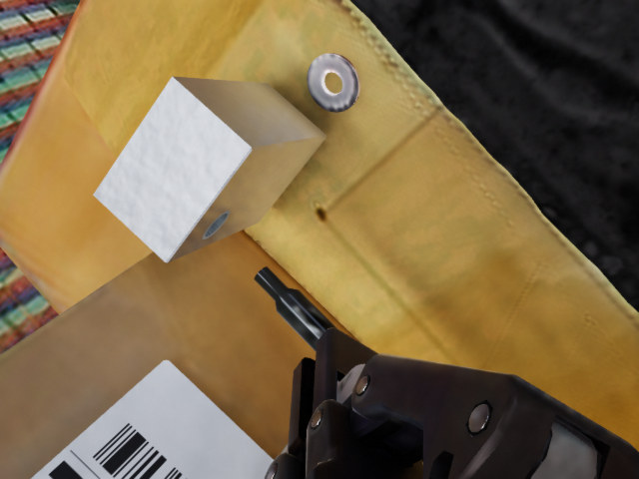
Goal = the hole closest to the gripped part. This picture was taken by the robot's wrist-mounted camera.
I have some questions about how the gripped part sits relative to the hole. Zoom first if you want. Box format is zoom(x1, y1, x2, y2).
zoom(160, 180, 340, 360)
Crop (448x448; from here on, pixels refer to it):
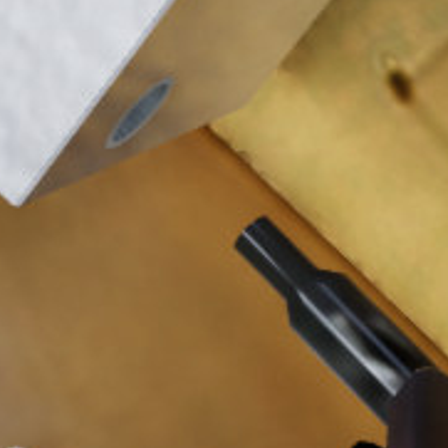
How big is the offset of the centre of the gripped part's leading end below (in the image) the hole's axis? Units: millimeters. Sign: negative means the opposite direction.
1.8
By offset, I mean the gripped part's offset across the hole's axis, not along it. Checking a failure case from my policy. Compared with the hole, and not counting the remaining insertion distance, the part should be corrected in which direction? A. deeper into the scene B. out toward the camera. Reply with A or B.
A
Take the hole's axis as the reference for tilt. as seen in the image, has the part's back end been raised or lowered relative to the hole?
it's been lowered.
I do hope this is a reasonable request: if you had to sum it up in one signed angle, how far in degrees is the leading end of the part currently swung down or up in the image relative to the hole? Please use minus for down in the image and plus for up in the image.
+2.8°
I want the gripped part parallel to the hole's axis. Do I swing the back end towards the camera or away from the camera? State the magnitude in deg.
9.2 degrees away
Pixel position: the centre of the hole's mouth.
[140, 112]
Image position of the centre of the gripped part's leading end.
[250, 232]
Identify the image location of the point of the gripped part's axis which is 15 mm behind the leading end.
[328, 312]
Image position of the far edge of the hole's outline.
[146, 118]
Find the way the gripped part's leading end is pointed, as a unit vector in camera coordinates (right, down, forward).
[-0.69, -0.67, 0.26]
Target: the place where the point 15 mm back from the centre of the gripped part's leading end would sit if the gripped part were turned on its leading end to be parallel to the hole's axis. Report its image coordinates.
[334, 309]
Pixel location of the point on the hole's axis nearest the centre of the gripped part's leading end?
[265, 227]
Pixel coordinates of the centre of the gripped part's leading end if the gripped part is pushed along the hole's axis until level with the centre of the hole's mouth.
[122, 114]
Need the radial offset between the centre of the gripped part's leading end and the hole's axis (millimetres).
7.7
